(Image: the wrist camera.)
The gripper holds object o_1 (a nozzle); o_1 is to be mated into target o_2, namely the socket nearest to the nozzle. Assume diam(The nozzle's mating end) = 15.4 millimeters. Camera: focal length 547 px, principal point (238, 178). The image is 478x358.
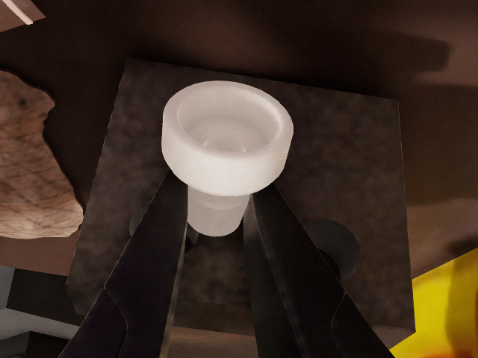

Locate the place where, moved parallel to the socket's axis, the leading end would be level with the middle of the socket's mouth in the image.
(209, 237)
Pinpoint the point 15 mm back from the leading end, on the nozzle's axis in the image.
(221, 168)
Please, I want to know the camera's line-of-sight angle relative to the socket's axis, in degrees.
25
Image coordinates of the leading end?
(213, 217)
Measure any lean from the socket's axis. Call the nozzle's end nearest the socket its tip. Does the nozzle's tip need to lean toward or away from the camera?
It needs to lean away from the camera.
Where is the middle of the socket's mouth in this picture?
(164, 227)
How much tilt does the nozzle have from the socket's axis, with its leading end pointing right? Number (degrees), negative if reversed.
0
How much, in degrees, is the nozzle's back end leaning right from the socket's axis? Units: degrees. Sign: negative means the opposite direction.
0
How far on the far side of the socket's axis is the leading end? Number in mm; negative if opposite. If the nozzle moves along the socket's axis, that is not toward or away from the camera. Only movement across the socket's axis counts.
-1.4
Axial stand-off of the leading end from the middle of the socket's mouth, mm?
10.5 mm
